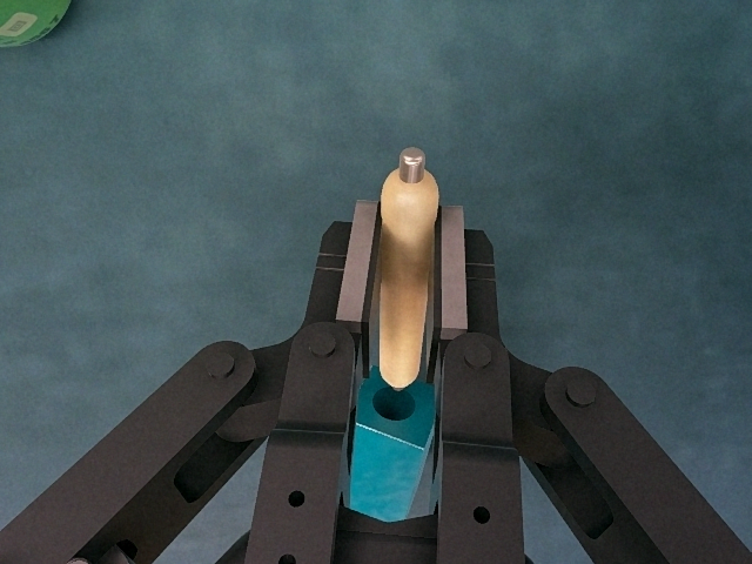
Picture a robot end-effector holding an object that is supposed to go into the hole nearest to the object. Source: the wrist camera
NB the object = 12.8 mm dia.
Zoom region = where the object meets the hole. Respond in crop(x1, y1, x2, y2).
crop(310, 290, 500, 480)
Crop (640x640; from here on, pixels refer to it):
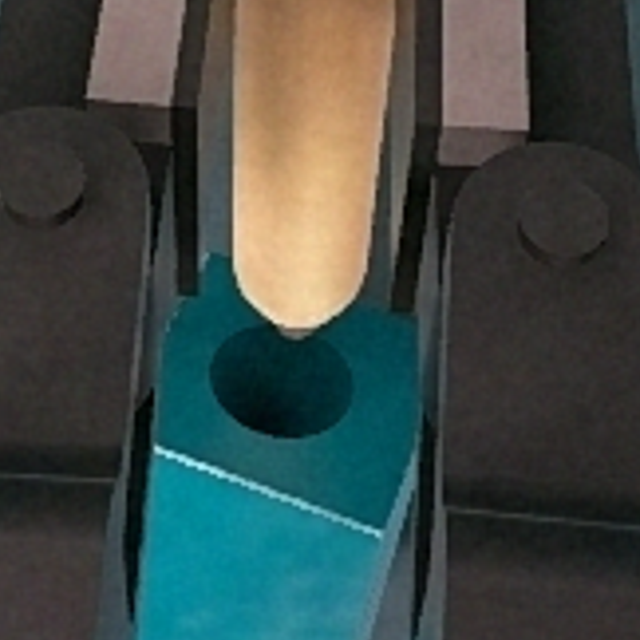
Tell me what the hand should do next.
Swing the object's back end 4° to the right and 14° away from the viewer, pivoting on its leading end. Shift the object 5.7 mm toward the viewer. Then push it straight in.
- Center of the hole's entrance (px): [281, 379]
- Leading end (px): [295, 325]
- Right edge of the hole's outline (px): [353, 396]
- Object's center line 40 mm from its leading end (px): [310, 93]
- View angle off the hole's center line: 41°
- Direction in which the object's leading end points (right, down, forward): [0.00, 0.63, 0.78]
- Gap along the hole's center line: 1.9 mm
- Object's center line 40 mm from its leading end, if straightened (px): [361, 17]
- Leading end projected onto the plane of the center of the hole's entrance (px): [293, 337]
